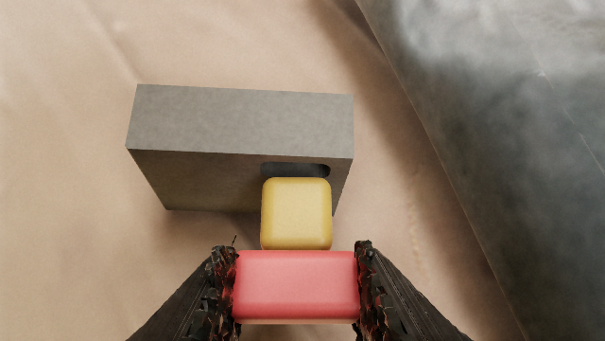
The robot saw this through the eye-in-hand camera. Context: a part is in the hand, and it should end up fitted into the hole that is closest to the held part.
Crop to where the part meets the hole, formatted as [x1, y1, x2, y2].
[180, 81, 440, 341]
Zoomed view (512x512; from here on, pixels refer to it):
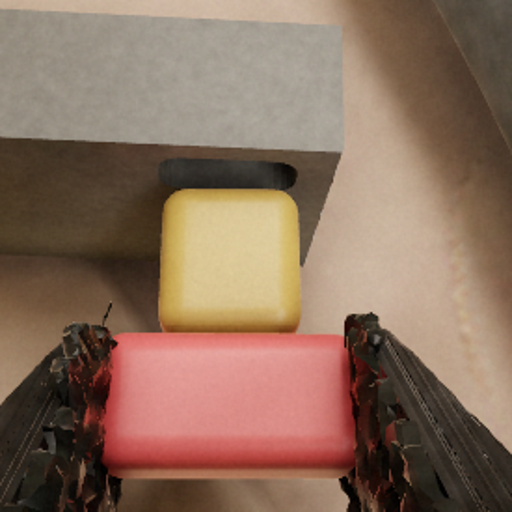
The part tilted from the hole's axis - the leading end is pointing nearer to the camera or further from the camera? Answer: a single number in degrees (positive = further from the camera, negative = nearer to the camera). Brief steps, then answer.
Leading end at (230, 195)
30 mm back along its center line: (230, 450)
If it were straight, that would be at (221, 454)
The difference has a component of 2.8 px nearer to the camera
At about 1.34 px/mm, that's 2.8 / 1.34 = 2.1 mm
Its rear end leans asin(2.1 / 30) = 4° that way, so its leading end points further from the camera
Answer: +4
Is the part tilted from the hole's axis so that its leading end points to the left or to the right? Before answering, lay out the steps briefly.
Leading end at (230, 195)
30 mm back along its center line: (230, 450)
If it were straight, that would be at (221, 454)
The difference has a component of 8.0 px to the right
At about 9.43 px/mm, that's 8.0 / 9.43 = 0.8 mm
Its rear end leans asin(0.8 / 30) = 2° that way, so its leading end points to the left
Answer: Left
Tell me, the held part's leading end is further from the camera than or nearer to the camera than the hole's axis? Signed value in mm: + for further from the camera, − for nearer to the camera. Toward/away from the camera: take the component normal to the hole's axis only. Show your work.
Leading end at (230, 195), hole at (226, 175)
Gap along the axis ≈ 1.8 mm
Pushed straight in, it lands at (230, 181)
Its miss has a component of 6.0 px further from the camera
Scale that way ≈ 3.42 px/mm
Offset = 6.0 / 3.42 = 1.8 mm
Answer: +1.8
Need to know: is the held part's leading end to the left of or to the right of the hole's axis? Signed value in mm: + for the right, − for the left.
+0.5
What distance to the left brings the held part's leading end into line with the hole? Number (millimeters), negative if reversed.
+0.5
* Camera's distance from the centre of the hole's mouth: 11.1 cm
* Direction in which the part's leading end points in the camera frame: [-0.01, -0.88, 0.47]
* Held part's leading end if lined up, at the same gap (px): (226, 189)
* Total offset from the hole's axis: 1.8 mm
